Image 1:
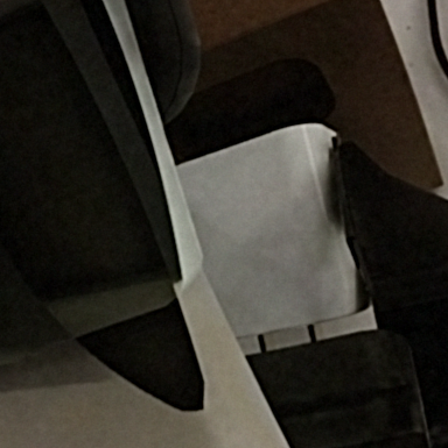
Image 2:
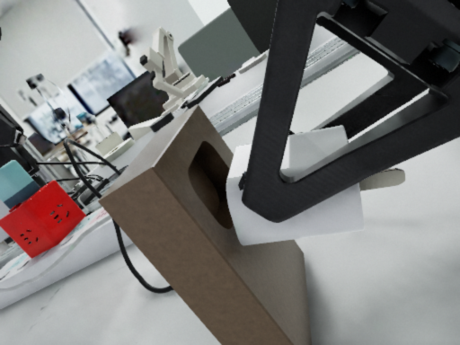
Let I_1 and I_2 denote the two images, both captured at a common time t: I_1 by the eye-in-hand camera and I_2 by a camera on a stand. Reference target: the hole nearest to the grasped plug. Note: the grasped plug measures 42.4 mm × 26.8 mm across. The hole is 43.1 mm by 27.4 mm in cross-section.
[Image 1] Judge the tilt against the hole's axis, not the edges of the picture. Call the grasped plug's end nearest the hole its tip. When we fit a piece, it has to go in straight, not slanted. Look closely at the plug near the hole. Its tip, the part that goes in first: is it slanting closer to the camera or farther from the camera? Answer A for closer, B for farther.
A
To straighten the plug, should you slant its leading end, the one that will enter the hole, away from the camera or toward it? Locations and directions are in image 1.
away
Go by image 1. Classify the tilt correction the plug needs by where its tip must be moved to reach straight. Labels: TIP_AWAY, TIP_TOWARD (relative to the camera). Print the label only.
TIP_AWAY
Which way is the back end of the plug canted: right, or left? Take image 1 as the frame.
It's canted right.
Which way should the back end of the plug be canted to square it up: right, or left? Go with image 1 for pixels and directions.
It should be canted left.
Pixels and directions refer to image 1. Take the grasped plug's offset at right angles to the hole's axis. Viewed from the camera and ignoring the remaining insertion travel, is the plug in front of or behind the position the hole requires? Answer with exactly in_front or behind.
behind
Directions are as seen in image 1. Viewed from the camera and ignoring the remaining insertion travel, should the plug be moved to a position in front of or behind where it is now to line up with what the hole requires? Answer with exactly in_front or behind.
in_front
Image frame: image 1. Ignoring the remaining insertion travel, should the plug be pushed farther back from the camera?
No.
